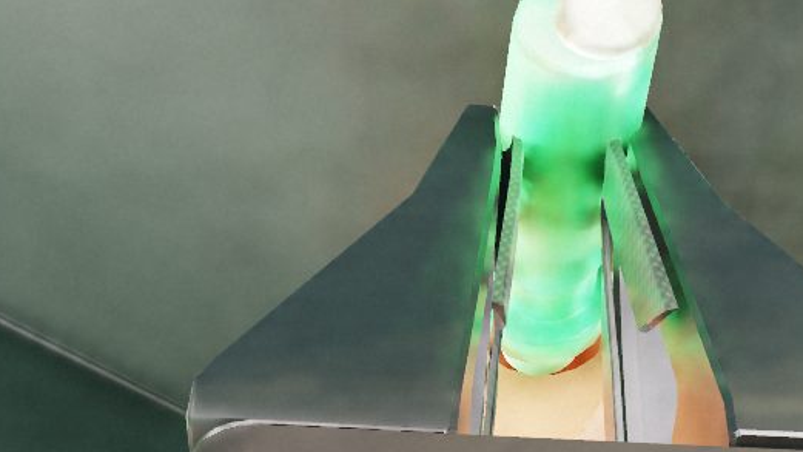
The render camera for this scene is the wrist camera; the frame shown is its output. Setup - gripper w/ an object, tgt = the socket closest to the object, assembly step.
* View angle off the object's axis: 21.9°
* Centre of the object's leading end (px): [540, 341]
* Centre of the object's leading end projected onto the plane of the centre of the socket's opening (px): [540, 347]
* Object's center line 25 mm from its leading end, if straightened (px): [552, 232]
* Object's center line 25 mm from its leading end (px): [550, 274]
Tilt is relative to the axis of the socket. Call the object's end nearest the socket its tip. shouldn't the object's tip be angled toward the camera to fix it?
yes
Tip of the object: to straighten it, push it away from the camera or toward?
Toward
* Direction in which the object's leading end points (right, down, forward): [-0.06, 0.49, 0.87]
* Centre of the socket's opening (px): [543, 324]
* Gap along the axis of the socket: 1.5 mm
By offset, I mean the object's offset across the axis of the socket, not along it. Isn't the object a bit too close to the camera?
Yes
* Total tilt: 16.1°
